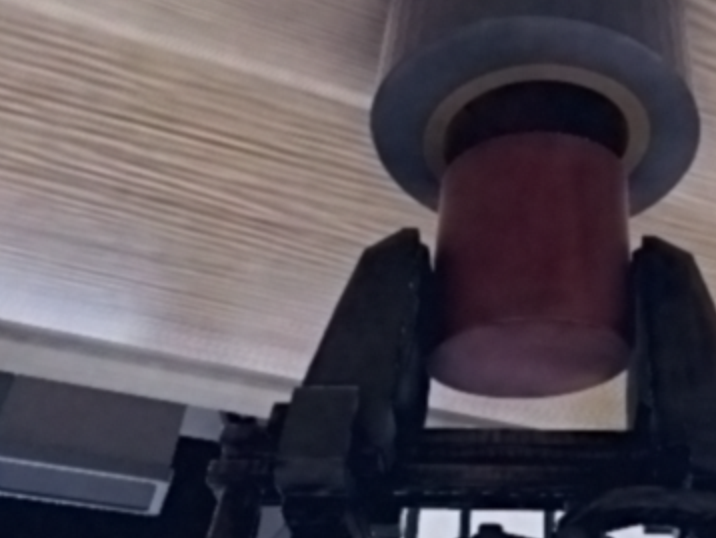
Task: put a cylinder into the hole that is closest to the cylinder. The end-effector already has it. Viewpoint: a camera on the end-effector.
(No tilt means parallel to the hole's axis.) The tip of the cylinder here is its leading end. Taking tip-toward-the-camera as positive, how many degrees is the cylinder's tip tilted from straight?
4 degrees

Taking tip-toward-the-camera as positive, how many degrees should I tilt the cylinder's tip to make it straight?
-4 degrees

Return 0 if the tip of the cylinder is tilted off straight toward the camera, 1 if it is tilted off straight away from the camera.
0

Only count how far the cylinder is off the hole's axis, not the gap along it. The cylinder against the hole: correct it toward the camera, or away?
toward the camera

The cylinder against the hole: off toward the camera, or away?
away

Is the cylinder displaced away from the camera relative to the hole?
Yes
